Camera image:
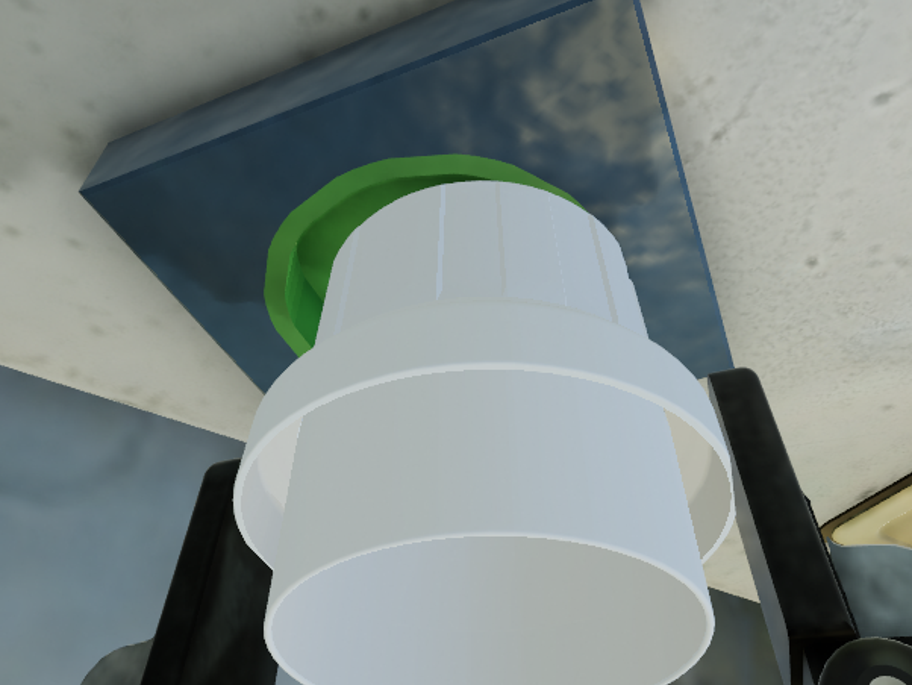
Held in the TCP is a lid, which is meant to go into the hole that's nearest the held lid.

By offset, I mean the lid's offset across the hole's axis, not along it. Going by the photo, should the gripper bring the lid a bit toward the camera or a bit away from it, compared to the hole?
A bit away from the camera, 3 mm.
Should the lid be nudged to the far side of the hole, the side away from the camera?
Yes
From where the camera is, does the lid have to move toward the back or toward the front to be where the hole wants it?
back
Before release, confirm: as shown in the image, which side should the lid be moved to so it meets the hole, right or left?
Left
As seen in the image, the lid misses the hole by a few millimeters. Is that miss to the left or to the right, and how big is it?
To the right, 8 mm
